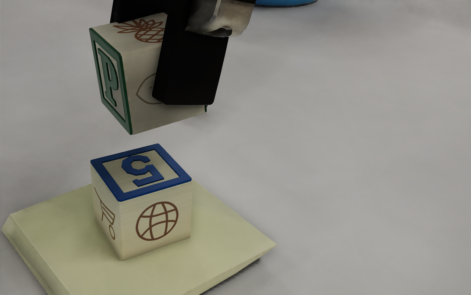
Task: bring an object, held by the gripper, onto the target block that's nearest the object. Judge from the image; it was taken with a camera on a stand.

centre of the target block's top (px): (140, 169)
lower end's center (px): (153, 107)
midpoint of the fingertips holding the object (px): (155, 85)
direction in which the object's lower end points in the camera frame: [0.02, 0.84, 0.54]
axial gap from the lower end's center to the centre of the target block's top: 23 mm
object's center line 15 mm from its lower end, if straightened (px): (152, 69)
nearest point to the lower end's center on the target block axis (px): (138, 115)
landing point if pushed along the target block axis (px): (153, 160)

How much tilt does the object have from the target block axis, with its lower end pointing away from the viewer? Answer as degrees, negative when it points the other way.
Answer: 1

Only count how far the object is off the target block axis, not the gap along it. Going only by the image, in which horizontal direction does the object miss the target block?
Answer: Rightward

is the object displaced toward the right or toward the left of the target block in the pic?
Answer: toward the right

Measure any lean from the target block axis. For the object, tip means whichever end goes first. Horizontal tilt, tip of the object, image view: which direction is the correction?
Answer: Left

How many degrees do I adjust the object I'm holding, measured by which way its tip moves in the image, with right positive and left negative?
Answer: -5°

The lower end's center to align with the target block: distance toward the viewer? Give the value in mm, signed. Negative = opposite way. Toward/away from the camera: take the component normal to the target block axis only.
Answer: 6

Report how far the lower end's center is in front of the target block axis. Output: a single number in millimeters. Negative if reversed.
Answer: -6
